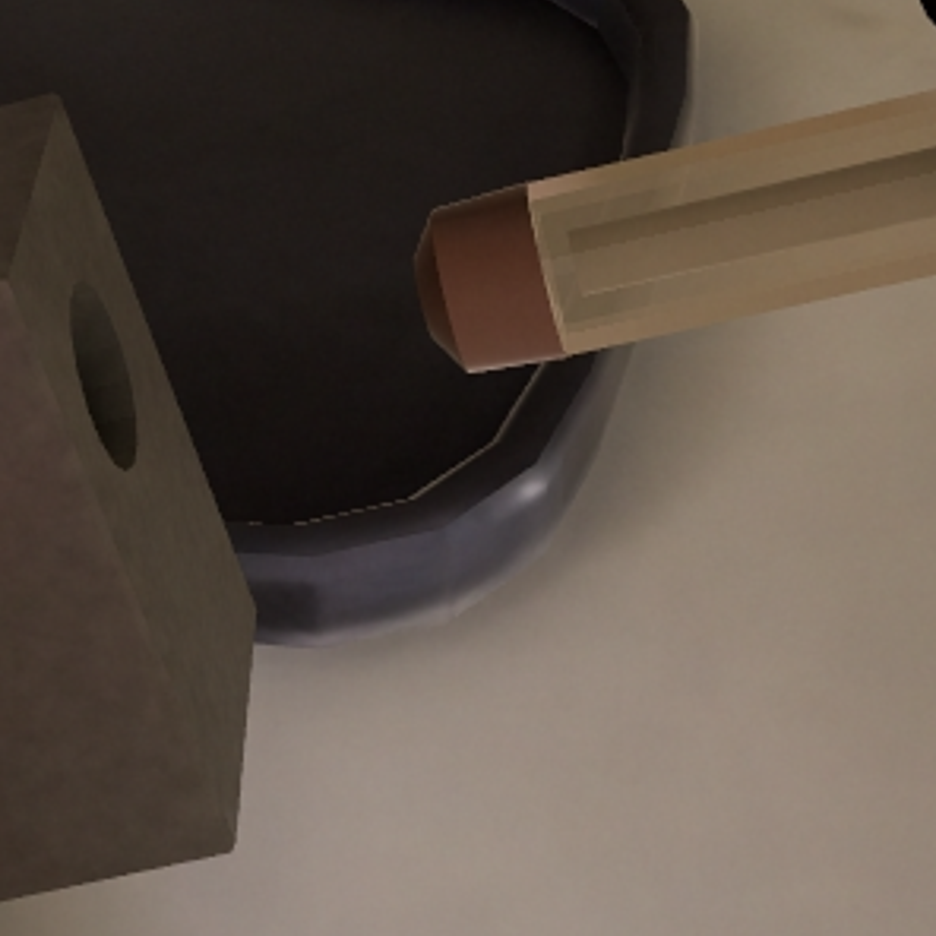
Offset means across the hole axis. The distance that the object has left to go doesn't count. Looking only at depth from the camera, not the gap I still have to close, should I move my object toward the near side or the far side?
Toward the far side.
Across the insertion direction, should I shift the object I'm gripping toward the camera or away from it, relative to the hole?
I should shift it away from the camera.
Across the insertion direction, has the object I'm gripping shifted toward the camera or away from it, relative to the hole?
It has shifted toward the camera.
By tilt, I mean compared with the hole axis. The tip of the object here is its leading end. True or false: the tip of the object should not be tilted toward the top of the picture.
True
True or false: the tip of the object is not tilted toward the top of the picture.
False
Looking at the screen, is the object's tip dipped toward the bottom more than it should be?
No
